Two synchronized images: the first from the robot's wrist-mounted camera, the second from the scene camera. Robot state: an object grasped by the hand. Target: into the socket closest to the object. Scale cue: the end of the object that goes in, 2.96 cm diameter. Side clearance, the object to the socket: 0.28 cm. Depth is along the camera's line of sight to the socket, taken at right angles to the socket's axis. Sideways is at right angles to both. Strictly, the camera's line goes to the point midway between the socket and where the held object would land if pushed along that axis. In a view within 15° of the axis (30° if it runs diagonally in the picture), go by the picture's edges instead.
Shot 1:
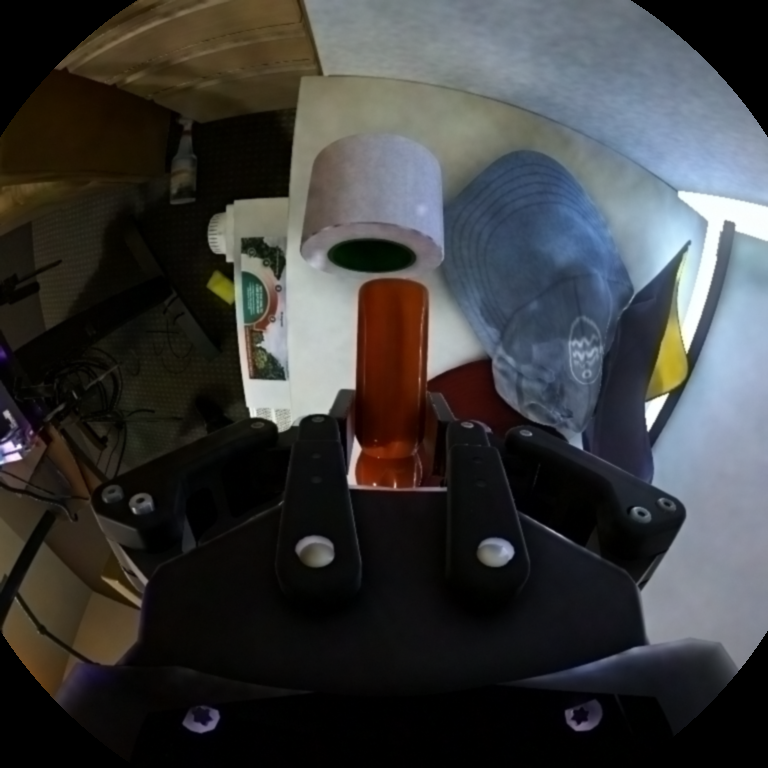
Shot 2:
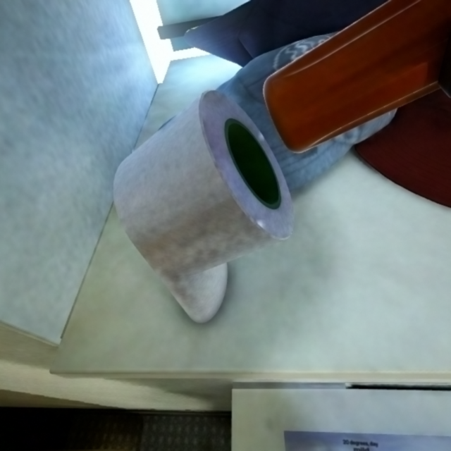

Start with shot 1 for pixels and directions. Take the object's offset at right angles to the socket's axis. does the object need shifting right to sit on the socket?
no
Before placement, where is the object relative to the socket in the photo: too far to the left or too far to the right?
It's too far to the right.
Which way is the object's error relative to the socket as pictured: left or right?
Right
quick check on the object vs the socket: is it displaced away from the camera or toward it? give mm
toward the camera, 4.4 mm
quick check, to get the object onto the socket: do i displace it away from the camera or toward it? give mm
away from the camera, 4.4 mm
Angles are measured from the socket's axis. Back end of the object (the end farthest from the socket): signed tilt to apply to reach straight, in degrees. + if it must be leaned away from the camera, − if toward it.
-6°
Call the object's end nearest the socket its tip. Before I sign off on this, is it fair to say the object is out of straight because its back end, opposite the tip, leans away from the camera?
Yes
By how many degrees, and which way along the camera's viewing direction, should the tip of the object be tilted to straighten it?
6° away from the camera
